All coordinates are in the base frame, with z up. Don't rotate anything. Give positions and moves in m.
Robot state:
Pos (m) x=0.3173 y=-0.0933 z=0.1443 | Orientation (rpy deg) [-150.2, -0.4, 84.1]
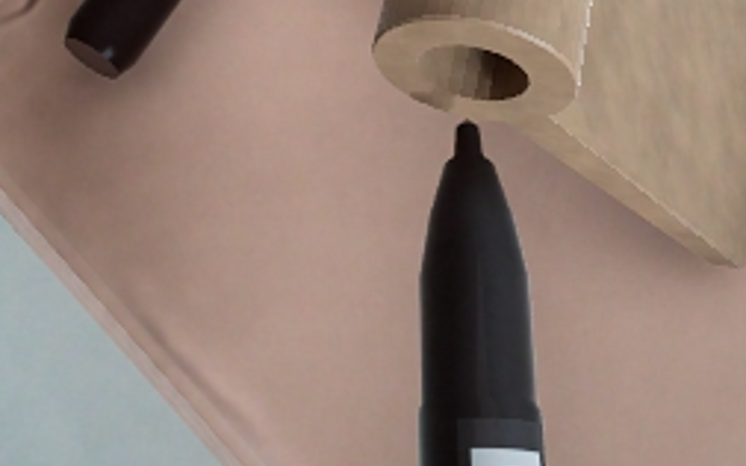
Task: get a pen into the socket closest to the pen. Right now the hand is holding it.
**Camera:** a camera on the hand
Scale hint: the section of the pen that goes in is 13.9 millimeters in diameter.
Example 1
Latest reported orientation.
[-150.2, -0.4, 84.1]
